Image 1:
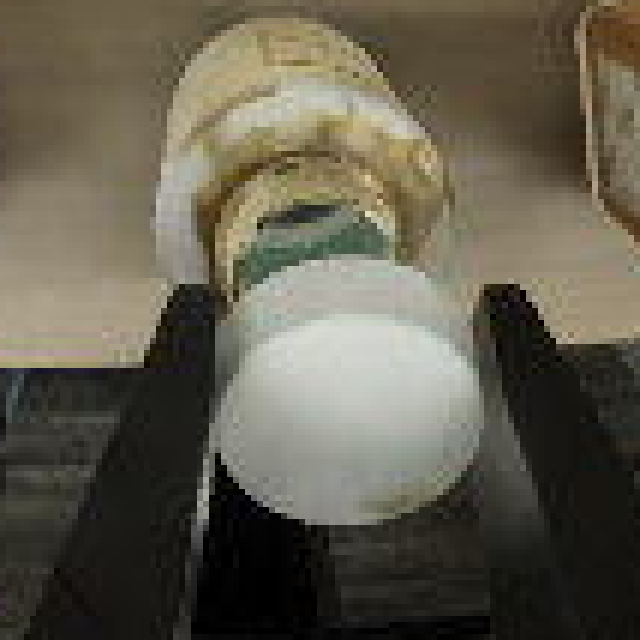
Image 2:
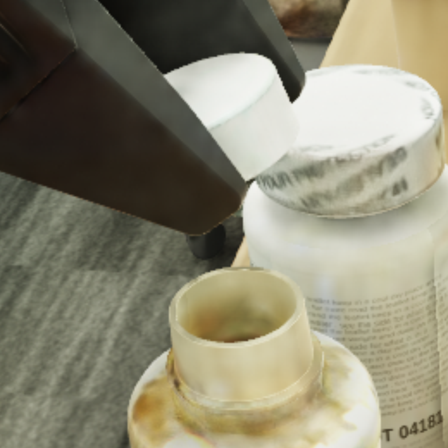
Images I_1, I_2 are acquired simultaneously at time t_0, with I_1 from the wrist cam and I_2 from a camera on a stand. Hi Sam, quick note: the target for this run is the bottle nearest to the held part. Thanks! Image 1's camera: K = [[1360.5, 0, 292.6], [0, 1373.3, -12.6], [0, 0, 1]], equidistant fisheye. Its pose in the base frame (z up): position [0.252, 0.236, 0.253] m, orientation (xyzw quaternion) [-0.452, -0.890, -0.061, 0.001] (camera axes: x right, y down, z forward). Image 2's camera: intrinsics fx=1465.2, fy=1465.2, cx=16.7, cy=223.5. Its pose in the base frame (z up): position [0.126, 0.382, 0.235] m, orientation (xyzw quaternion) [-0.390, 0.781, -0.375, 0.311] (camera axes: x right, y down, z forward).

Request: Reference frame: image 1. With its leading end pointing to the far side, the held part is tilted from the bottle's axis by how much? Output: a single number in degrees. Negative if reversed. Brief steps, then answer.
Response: If it were straight, the held part would be seen about 23° from end-on
It's seen about 36° from end-on
Its rear end leans 36 - 23 = 13° to the far side, so its leading end points to the near side
So: -13

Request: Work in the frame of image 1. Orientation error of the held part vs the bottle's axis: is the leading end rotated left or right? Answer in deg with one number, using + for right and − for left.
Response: 4
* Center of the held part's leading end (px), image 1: (342, 365)
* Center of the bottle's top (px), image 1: (319, 280)
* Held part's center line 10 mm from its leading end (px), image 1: (350, 425)
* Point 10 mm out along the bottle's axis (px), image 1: (325, 307)
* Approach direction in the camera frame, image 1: [-0.06, -0.11, 0.99]
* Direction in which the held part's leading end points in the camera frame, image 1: [-0.04, -0.35, 0.94]
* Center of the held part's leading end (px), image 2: (213, 157)
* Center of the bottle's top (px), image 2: (235, 304)
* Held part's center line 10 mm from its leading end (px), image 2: (190, 100)
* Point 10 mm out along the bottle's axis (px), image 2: (228, 253)
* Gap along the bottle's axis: 28.0 mm
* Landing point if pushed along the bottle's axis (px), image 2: (235, 305)
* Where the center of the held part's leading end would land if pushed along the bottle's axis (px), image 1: (321, 280)
